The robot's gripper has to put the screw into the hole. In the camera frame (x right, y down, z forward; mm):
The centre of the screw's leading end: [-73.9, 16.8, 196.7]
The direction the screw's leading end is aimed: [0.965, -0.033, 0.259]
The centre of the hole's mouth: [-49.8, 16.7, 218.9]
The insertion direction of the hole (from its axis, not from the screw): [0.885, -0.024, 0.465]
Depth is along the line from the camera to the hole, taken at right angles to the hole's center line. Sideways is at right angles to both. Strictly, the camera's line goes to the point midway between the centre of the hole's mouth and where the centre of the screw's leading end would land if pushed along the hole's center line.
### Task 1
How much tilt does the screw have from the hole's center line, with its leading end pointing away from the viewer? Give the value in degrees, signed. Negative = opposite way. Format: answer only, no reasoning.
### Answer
-13
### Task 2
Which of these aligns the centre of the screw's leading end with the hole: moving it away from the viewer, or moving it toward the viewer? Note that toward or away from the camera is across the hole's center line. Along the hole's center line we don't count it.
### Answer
Away
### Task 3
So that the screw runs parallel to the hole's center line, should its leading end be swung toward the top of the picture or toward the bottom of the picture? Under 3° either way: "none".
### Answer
none
